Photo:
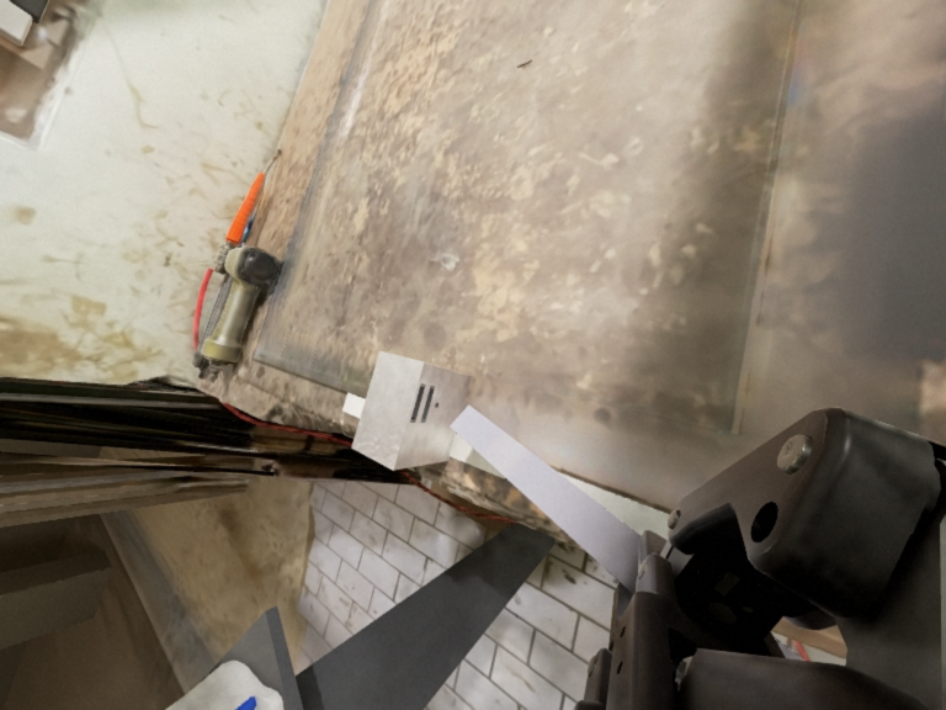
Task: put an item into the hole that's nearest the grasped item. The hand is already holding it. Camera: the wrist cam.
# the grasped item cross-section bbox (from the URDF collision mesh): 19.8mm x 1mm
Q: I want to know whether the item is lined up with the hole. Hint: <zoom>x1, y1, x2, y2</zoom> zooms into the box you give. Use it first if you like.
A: <zoom>410, 340, 590, 520</zoom>
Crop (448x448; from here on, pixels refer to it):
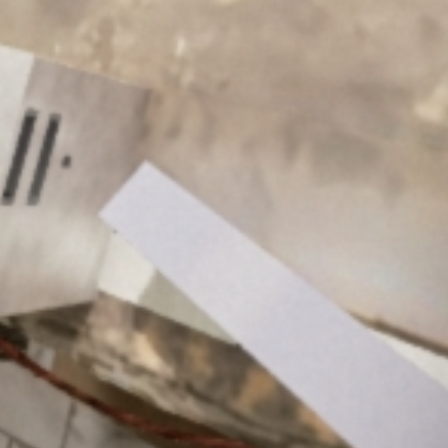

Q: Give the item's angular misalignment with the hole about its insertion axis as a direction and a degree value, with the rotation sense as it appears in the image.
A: clockwise 25 deg

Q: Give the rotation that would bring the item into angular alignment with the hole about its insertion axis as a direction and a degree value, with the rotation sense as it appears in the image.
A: anticlockwise 25 deg

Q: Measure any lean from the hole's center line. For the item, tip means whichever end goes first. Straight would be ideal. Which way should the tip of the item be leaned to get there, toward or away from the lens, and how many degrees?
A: Toward the lens, 13°

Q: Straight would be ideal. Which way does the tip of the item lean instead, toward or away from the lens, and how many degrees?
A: Away from the lens, 13°

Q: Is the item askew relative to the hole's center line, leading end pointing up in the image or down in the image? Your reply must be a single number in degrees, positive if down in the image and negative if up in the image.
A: -15

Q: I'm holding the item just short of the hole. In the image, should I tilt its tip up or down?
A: Down

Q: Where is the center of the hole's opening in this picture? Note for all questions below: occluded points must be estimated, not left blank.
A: (44,159)

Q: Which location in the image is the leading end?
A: (122,188)

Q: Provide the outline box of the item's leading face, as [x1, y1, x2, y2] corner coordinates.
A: [97, 161, 147, 215]

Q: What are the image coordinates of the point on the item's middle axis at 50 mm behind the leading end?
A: (248,292)

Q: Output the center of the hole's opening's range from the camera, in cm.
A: 23.0 cm

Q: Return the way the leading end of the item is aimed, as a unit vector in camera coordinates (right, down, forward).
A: [-0.61, -0.34, 0.72]

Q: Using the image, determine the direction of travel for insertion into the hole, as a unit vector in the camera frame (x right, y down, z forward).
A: [-0.84, -0.18, 0.52]

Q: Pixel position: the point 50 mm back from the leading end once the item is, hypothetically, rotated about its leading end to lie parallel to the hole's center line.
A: (290,245)

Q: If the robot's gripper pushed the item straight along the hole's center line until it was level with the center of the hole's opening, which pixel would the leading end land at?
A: (43,160)
